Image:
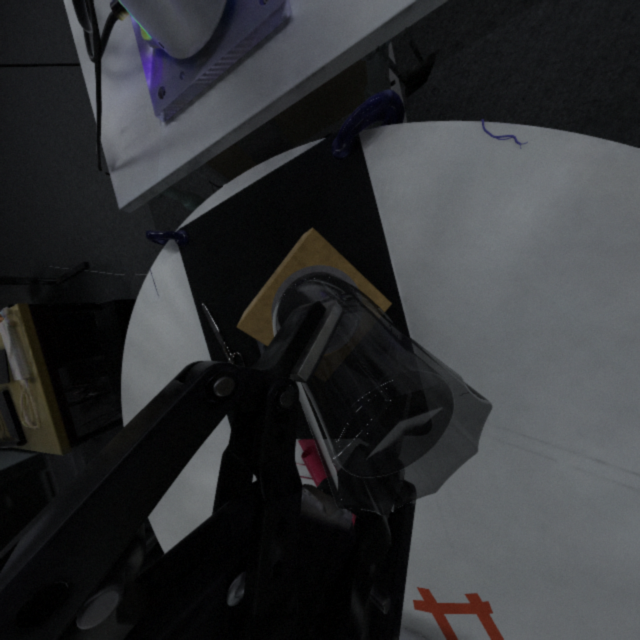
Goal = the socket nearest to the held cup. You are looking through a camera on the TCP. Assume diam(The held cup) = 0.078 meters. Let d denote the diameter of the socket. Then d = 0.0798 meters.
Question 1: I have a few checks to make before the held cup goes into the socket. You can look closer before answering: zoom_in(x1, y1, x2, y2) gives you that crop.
zoom_in(160, 170, 500, 510)
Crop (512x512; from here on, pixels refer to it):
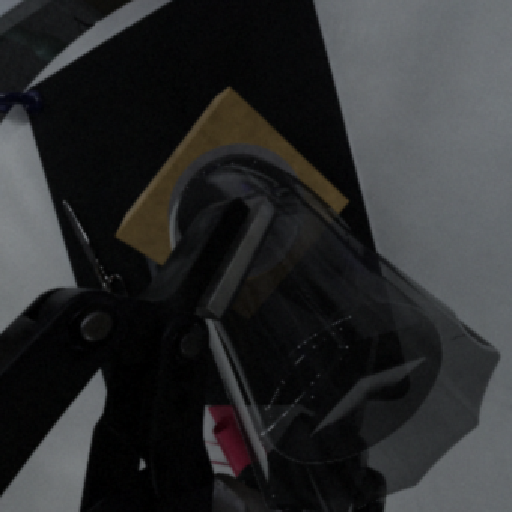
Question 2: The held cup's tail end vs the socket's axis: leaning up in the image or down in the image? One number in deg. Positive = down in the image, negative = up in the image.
4
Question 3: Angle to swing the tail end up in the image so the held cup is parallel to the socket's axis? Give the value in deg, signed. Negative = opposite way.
4
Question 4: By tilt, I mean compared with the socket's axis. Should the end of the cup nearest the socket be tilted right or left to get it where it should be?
right
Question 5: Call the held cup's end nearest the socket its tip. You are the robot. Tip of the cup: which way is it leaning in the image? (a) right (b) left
b
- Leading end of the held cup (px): (239,226)
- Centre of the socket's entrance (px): (240,215)
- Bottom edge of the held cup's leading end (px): (238,285)
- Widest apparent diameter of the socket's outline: 122 px
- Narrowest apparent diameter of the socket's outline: 115 px
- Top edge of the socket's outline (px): (239,153)
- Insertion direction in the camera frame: [-0.22, -0.29, 0.93]
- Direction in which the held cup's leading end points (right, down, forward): [-0.27, -0.36, 0.89]
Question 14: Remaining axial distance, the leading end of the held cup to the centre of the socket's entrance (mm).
Hard to tell from this far: probably 16 to 37 mm. A closer look would help.
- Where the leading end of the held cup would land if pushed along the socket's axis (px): (230,214)
